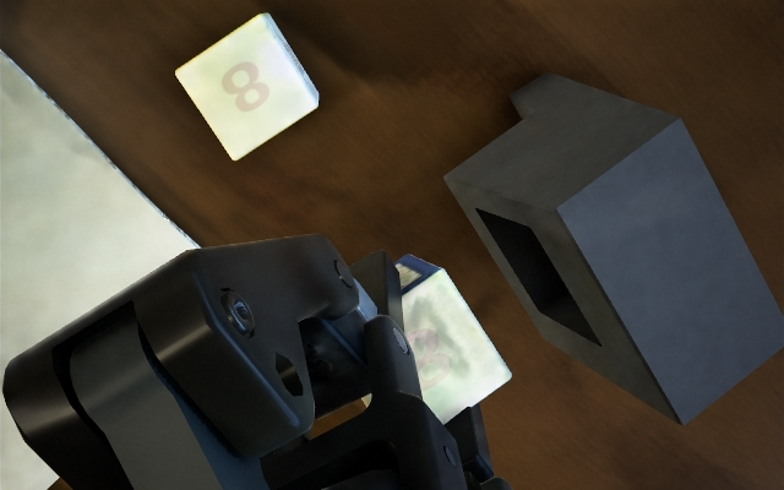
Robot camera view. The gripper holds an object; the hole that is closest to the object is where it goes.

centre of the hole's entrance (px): (535, 273)
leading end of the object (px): (458, 311)
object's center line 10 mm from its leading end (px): (424, 335)
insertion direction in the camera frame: [0.81, -0.58, 0.12]
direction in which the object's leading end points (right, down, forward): [0.81, -0.57, 0.13]
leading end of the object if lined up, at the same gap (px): (463, 327)
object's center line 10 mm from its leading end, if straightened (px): (424, 336)
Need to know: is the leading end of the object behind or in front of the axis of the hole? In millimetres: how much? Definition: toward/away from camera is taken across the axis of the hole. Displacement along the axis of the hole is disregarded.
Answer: in front, 10 mm
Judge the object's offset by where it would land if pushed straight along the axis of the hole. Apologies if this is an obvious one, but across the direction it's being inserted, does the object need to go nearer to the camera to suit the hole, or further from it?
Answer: further
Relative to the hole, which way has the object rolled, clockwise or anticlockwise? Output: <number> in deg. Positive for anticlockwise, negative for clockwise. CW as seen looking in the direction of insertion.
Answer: 4.6
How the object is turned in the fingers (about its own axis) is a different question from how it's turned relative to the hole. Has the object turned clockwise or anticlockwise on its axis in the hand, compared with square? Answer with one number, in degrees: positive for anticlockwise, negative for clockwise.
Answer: 9.3
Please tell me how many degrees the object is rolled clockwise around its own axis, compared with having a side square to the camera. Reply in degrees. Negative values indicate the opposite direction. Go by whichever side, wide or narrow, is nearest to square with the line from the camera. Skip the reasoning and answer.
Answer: 18.3
